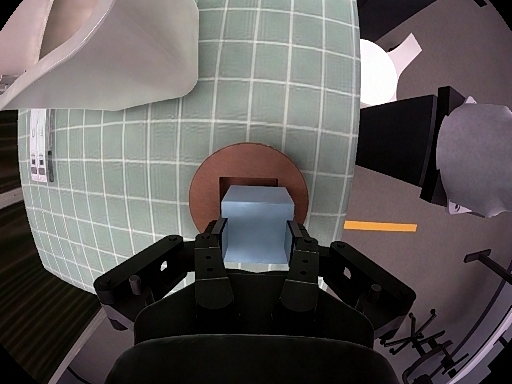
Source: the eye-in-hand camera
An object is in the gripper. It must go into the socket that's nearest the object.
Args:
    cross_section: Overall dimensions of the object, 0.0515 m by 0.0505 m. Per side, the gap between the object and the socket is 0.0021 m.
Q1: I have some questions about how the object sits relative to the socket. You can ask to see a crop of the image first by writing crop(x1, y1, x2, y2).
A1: crop(190, 130, 310, 250)
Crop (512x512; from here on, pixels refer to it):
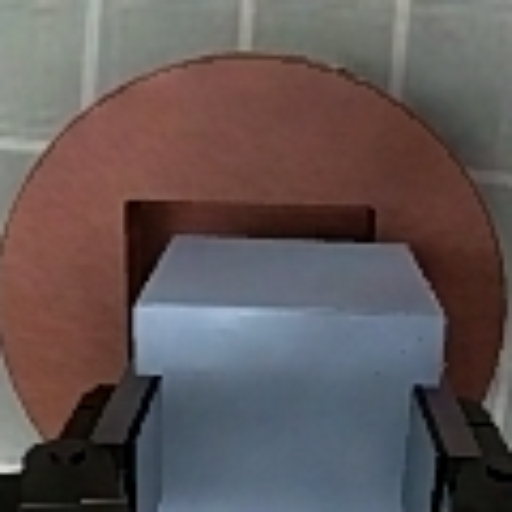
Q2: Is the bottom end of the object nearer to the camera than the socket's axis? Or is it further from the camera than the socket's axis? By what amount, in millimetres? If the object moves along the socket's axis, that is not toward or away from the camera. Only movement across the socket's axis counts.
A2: further, 4.7 mm
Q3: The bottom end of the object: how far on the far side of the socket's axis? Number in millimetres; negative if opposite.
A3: 4.7
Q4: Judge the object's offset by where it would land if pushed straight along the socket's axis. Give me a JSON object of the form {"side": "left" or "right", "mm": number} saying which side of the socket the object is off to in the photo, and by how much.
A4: {"side": "right", "mm": 9.0}
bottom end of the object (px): [285, 348]
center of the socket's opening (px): [247, 320]
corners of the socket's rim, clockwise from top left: [125, 199], [376, 206], [362, 432], [129, 424]
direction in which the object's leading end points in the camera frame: [0.01, -0.25, 0.97]
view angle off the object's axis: 20 degrees
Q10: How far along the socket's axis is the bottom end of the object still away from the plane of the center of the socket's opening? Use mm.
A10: Unclear at this size: probably 0 to 21 mm. A closer look would settle it.
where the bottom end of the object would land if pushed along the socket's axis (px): [285, 342]
